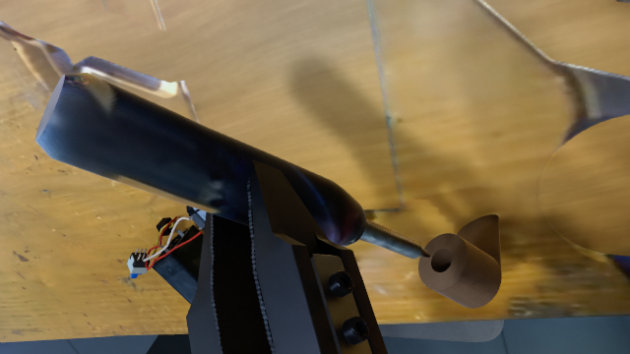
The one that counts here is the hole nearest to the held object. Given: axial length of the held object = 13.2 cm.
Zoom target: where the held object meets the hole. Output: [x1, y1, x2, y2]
[370, 200, 480, 310]
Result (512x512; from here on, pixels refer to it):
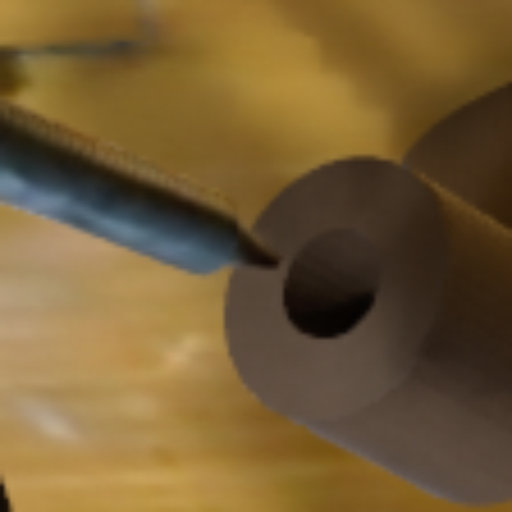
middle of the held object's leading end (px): (277,262)
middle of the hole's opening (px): (331,283)
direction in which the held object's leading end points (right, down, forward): [0.76, 0.34, 0.55]
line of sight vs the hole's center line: 44.2°
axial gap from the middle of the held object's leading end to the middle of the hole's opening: 2 mm
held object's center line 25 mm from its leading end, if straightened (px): (59,136)
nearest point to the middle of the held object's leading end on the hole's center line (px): (313,273)
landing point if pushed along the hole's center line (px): (295,272)

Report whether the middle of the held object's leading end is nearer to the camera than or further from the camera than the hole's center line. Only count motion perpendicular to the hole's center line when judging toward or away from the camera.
further

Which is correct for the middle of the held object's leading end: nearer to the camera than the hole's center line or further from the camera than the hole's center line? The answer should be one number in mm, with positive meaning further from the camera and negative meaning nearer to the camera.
4

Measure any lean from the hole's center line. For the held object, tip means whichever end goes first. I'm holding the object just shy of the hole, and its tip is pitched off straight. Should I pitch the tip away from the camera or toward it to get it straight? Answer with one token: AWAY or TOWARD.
TOWARD

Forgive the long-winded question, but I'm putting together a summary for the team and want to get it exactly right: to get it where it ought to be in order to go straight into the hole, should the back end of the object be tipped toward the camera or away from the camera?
Away

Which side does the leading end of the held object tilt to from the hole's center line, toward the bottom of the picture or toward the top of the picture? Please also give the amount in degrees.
up, 5.6°
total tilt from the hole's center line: 7.3°
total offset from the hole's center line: 4 mm
